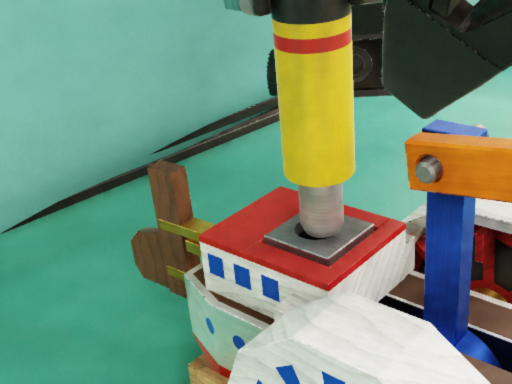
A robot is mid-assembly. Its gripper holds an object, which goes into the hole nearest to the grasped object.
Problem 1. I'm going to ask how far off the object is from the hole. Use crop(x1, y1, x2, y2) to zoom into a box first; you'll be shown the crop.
crop(220, 80, 420, 280)
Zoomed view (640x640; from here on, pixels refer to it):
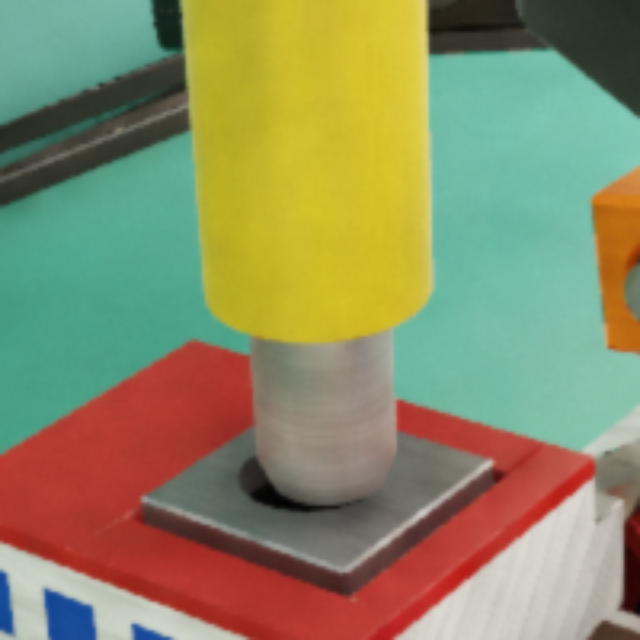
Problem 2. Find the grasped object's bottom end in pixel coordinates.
(327,474)
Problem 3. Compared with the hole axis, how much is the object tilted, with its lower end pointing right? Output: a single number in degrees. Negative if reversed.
0
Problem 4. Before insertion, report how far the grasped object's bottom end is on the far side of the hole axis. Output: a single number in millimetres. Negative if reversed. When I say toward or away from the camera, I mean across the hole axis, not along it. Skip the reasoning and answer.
-2.4
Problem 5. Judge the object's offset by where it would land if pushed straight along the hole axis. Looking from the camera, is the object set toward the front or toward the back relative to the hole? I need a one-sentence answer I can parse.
It is set toward the front.
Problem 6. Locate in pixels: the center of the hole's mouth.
(309,475)
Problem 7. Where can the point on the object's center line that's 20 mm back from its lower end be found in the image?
(318,299)
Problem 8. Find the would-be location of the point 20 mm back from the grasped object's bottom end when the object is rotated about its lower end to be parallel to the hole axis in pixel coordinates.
(318,295)
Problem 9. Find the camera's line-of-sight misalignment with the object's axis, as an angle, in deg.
58
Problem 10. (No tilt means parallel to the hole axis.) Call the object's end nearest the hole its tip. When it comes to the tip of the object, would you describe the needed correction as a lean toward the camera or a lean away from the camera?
Toward
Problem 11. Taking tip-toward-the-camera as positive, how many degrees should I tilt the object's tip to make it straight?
3 degrees
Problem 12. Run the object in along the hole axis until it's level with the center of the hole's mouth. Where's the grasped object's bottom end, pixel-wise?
(328,486)
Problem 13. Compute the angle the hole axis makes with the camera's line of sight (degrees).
61
